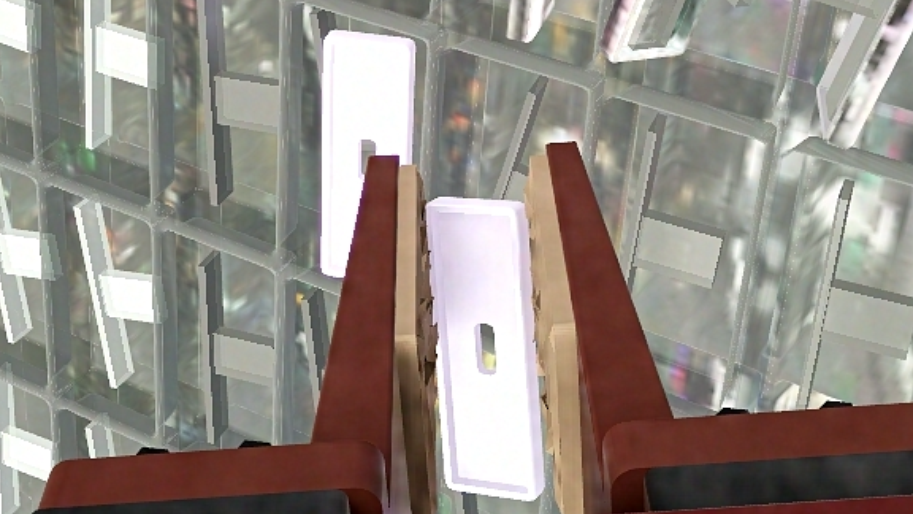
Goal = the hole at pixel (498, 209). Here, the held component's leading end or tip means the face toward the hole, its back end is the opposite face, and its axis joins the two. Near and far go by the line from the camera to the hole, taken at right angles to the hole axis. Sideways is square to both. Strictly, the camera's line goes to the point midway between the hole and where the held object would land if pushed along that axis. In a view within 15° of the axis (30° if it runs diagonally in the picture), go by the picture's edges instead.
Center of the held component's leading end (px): [491, 344]
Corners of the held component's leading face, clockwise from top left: [434, 195], [528, 200], [546, 491], [456, 479]
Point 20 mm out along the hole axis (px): [421, 277]
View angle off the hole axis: 39 deg
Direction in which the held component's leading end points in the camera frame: [0.44, -0.24, 0.86]
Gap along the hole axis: 22.5 mm
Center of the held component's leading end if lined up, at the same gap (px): [410, 286]
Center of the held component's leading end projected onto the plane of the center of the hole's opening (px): [574, 261]
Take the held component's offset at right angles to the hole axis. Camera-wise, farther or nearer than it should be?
Nearer
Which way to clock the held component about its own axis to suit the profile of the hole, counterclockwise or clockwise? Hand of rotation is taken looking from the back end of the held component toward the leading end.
Clockwise
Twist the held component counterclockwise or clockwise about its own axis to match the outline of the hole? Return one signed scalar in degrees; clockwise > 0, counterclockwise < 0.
14
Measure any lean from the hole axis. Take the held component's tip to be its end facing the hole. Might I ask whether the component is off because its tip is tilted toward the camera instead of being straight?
No
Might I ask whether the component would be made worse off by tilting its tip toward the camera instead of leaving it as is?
No
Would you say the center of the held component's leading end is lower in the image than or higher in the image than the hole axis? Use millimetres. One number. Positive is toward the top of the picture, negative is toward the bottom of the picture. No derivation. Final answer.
-11.5
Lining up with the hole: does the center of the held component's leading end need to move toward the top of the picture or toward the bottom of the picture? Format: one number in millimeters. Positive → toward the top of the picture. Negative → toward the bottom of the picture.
11.5
